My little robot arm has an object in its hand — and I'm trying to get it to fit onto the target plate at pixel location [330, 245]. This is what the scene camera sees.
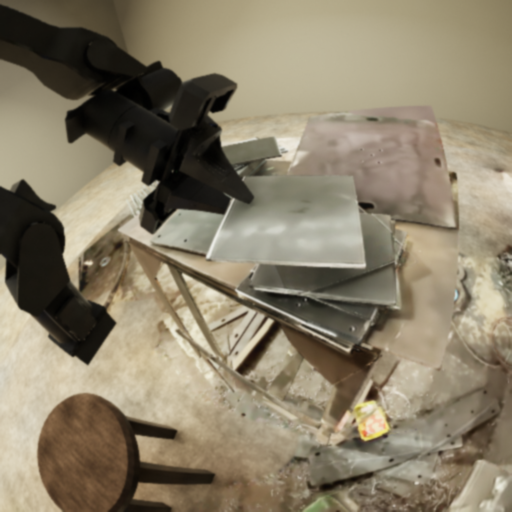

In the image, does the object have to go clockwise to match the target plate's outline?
Yes.

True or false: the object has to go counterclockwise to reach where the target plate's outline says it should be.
False.

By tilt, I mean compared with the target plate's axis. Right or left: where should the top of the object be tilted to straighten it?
left

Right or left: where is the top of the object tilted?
right

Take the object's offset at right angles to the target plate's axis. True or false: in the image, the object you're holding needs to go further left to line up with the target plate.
False

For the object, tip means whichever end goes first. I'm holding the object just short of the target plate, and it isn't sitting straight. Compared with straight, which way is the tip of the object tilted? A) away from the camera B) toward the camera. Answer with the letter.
A

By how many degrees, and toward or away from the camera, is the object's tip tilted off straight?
6.3 degrees, away from the camera.

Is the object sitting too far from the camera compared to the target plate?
Yes

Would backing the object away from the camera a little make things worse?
Yes

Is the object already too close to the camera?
No
